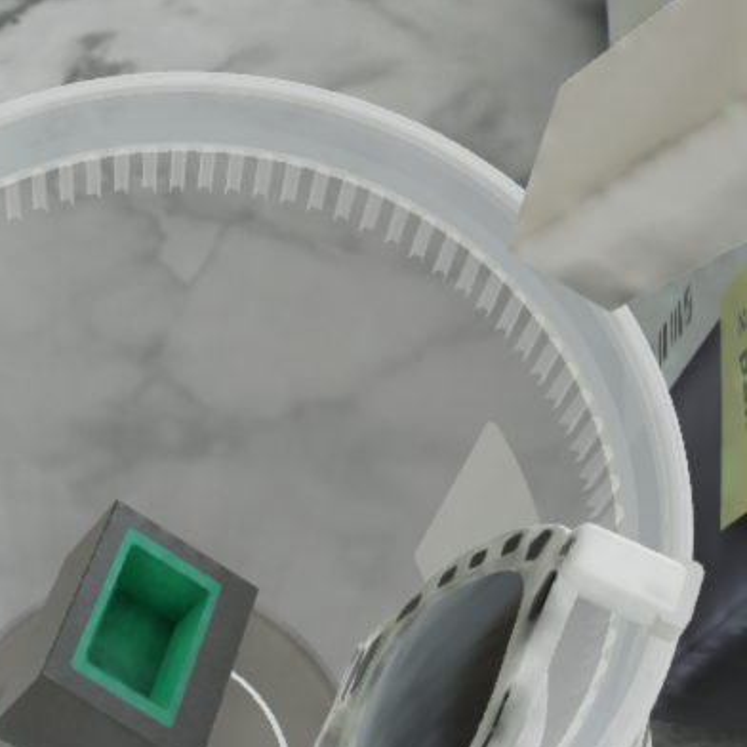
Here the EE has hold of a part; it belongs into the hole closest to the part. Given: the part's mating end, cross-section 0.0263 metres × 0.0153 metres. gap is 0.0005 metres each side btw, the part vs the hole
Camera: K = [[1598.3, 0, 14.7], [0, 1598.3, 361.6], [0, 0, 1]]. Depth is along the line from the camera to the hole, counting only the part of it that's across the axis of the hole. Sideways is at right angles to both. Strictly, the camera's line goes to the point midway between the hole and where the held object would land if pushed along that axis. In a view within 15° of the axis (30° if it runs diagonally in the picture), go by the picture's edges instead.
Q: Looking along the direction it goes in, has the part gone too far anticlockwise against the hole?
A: Yes

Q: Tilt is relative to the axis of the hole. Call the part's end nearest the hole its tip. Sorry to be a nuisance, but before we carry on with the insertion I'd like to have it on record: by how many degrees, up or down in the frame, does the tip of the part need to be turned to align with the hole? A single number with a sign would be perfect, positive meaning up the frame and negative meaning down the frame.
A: -9°

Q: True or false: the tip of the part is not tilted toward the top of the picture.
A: False

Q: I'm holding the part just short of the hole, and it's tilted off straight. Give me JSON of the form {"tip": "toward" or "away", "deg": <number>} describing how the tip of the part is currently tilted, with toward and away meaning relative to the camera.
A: {"tip": "away", "deg": 18}

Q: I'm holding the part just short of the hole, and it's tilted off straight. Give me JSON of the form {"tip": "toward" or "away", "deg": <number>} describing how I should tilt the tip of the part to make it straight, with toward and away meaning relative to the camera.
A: {"tip": "toward", "deg": 18}

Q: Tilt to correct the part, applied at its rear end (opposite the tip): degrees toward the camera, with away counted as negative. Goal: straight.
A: -18°
